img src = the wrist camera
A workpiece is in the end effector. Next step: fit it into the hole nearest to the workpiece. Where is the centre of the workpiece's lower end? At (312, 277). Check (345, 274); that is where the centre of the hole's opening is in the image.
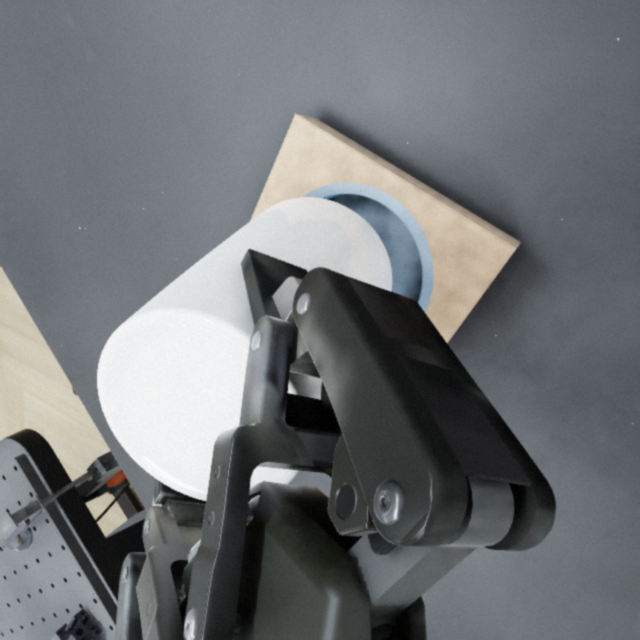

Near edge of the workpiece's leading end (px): (385, 246)
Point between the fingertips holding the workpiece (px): (223, 334)
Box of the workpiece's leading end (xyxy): [239, 196, 392, 348]
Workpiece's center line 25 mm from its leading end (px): (298, 294)
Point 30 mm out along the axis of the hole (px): (321, 284)
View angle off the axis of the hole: 25.5 degrees
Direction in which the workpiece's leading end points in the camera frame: [0.26, -0.40, 0.88]
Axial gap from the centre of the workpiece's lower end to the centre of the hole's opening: 18 mm
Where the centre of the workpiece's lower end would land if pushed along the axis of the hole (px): (327, 272)
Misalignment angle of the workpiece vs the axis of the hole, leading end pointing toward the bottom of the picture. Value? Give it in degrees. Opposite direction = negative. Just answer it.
-12.1
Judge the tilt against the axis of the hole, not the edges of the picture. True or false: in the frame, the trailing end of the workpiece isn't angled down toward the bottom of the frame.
False
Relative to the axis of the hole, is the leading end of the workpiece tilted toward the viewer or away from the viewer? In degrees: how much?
Away, 6.9 degrees
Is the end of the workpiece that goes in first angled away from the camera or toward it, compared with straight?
away
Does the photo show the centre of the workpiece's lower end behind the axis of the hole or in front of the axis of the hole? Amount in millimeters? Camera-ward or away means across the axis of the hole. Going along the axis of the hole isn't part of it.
Behind, 10 mm
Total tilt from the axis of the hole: 13.9 degrees
